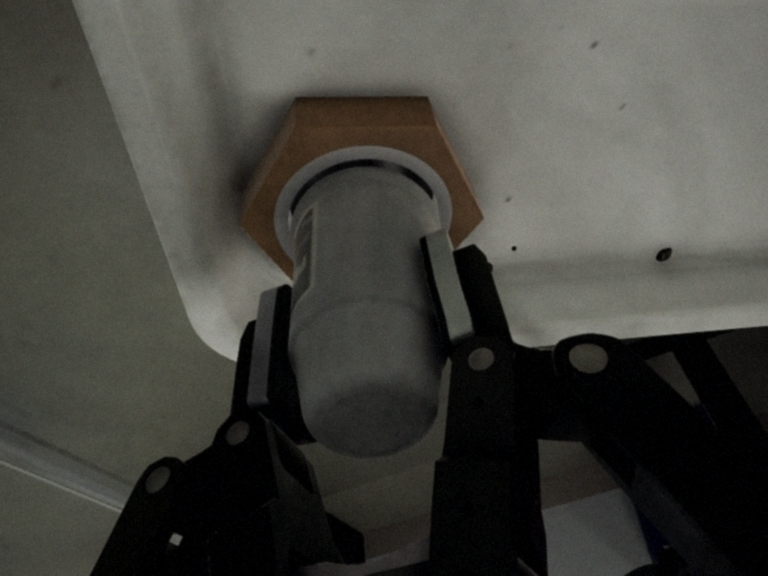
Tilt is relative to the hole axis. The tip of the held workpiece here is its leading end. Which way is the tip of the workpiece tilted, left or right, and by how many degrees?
Right, 3 degrees
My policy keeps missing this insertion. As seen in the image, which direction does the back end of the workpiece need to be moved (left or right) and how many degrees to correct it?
Right, 3 degrees
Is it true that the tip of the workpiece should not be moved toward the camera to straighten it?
No
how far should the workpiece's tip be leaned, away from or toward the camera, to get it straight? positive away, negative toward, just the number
-9°
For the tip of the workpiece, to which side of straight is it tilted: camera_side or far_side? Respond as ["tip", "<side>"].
["tip", "far_side"]
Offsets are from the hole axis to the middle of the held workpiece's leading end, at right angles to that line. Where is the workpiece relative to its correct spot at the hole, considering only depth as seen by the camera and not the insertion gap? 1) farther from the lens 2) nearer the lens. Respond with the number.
1
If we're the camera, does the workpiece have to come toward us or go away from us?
toward us
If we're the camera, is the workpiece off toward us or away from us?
away from us
